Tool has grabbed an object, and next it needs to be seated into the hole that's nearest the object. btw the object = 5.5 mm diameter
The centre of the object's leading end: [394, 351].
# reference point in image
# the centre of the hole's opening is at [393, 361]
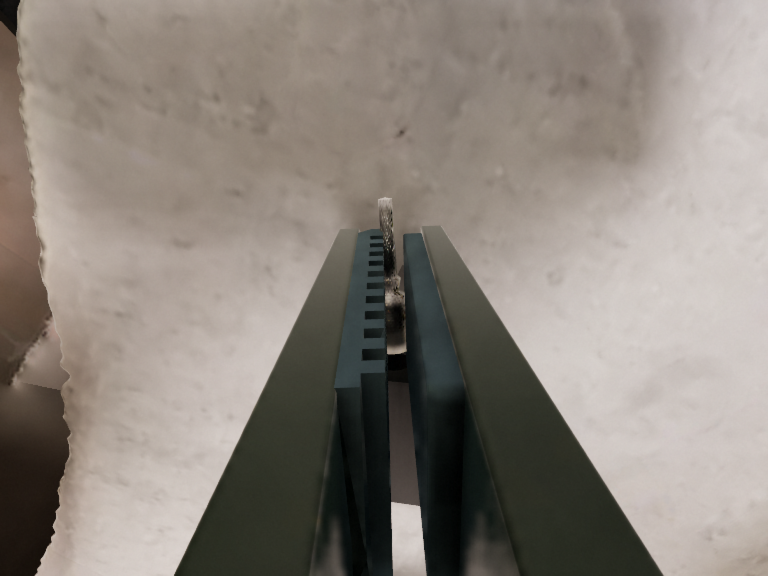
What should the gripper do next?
Swing the object's back end 3 degrees right and 5 degrees towards the camera, pivoting on its leading end. Move the object 3 mm away from the camera. Then slide it straight in.
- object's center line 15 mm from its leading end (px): [389, 269]
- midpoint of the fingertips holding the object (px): [392, 295]
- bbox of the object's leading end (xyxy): [378, 345, 410, 358]
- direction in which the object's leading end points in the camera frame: [0.06, 0.96, 0.28]
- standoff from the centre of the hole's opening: 4 mm
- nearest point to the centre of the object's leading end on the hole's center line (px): [393, 343]
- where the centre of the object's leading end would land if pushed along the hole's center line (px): [394, 369]
